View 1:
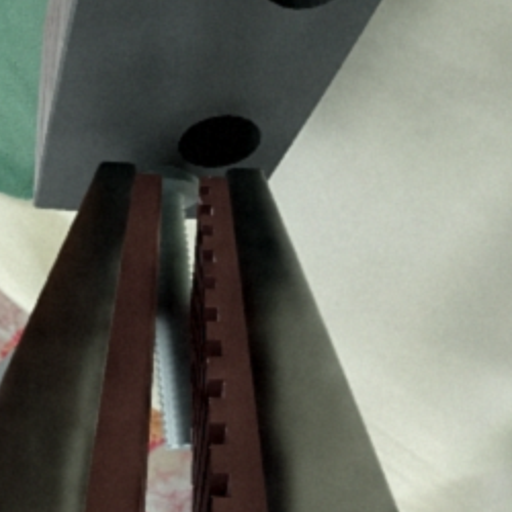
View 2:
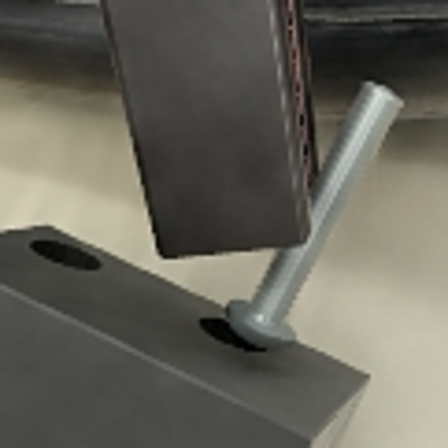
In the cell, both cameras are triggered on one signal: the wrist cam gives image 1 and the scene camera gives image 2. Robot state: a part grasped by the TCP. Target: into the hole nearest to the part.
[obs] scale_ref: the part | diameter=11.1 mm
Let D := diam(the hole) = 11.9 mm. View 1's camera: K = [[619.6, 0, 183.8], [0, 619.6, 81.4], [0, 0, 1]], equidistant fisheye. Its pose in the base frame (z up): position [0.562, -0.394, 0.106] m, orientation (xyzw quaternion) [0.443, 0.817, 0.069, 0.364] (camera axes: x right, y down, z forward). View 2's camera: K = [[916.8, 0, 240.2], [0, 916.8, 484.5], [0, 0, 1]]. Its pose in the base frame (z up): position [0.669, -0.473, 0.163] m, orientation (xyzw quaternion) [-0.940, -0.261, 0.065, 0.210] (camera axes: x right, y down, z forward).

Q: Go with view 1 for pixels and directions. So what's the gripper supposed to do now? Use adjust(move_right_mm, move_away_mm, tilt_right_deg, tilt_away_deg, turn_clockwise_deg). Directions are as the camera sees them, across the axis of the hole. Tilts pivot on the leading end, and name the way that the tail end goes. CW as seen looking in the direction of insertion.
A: adjust(9.2, -1.7, 1, -7, 0)
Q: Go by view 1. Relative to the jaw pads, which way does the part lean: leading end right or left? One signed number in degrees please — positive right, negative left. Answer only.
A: -8
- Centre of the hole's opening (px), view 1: (220, 142)
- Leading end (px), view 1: (159, 176)
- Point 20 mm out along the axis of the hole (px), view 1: (243, 268)
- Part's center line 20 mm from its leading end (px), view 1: (173, 312)
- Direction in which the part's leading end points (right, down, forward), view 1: [-0.11, -0.80, 0.59]
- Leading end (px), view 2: (252, 339)
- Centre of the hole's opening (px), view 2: (234, 334)
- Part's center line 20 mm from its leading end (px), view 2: (318, 215)
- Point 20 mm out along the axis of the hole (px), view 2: (279, 210)
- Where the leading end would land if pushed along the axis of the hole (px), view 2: (245, 357)
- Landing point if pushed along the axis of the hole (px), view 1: (157, 158)
